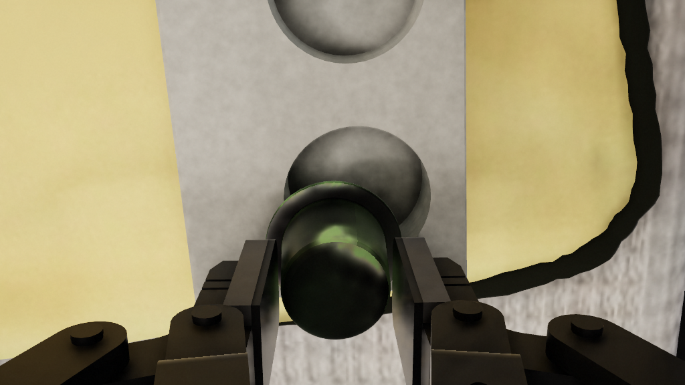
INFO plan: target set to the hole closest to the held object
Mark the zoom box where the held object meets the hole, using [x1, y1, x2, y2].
[80, 35, 430, 385]
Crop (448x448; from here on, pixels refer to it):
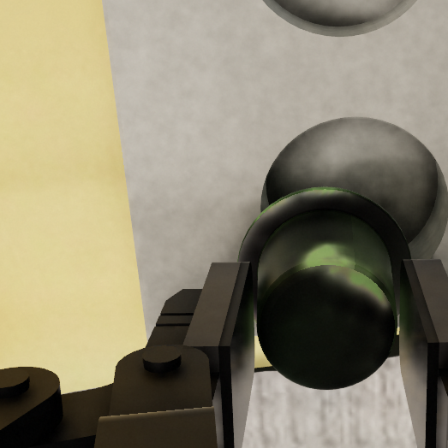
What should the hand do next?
Move the held object 6.6 mm right and 11.9 mm toward the camera. Then guide it straight in.
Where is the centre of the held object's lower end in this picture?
[324, 270]
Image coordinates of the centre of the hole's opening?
[354, 209]
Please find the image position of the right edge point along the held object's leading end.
[411, 264]
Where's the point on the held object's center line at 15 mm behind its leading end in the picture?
[326, 299]
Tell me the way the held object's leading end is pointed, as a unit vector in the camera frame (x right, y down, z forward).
[-0.03, -0.27, 0.96]
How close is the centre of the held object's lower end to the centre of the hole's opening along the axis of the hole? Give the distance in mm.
1.1 mm
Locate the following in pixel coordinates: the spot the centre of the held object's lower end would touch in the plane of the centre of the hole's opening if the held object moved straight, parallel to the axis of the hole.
[324, 268]
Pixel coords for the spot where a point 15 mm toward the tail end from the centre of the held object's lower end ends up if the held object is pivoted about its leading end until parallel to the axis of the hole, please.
[324, 300]
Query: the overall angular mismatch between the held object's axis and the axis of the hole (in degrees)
2
